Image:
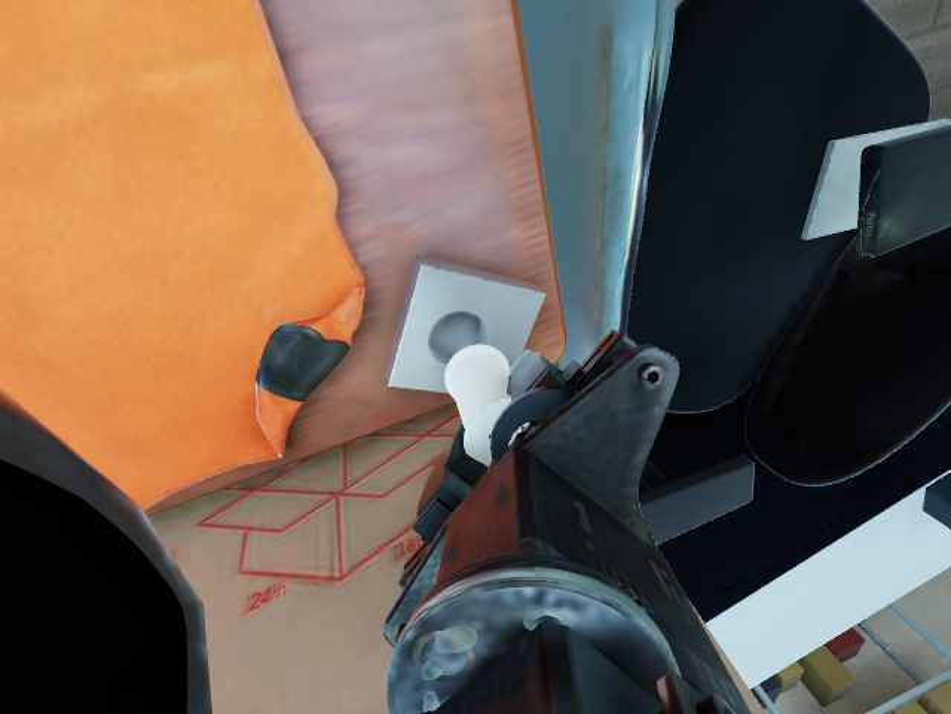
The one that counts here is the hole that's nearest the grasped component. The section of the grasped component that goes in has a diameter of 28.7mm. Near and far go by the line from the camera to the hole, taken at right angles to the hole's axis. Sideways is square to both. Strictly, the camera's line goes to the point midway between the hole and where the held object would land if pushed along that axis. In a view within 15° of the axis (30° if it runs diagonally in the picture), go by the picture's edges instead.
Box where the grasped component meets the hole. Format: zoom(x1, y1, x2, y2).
zoom(380, 250, 580, 450)
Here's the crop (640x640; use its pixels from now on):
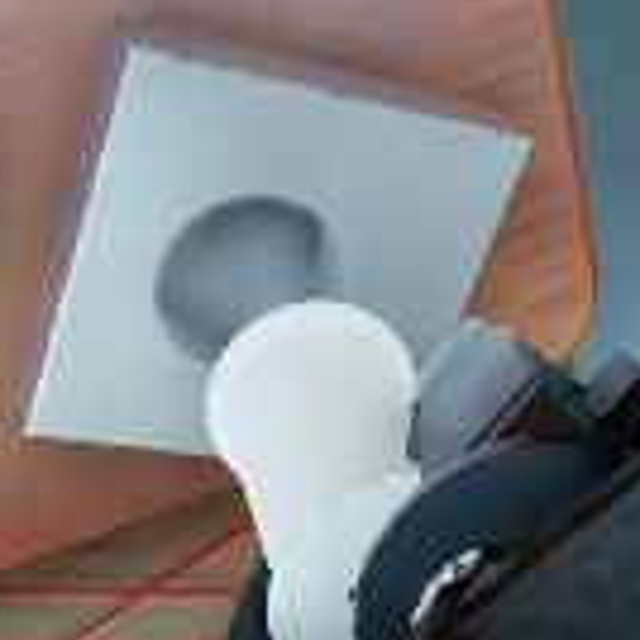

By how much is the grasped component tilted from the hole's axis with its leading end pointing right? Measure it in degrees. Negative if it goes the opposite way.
1

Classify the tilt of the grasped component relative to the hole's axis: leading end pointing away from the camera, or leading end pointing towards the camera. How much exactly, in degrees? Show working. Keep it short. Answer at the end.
If it were straight, the grasped component would be seen about 36° from end-on
It's seen about 29° from end-on
Its tail end leans 36 - 29 = 7° towards the camera, so its leading end points away from the camera
Final answer: away, 7 degrees

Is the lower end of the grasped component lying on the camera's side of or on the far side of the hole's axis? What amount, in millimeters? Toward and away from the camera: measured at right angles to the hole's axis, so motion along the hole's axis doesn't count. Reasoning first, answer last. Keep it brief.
Leading end at (309, 395), hole at (250, 285)
Gap along the axis ≈ 27.3 mm
Pushed straight in, it lands at (260, 303)
Its miss has a component of 20.4 px away from the camera
Scale that way ≈ 5.6 px/mm
Offset = 20.4 / 5.6 = 3.6 mm
Final answer: far side, 3.6 mm

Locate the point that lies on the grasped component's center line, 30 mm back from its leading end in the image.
(364, 506)

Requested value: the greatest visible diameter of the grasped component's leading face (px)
210 px

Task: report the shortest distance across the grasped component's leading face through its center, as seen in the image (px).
183 px

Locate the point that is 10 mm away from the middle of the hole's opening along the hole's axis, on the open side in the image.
(266, 316)
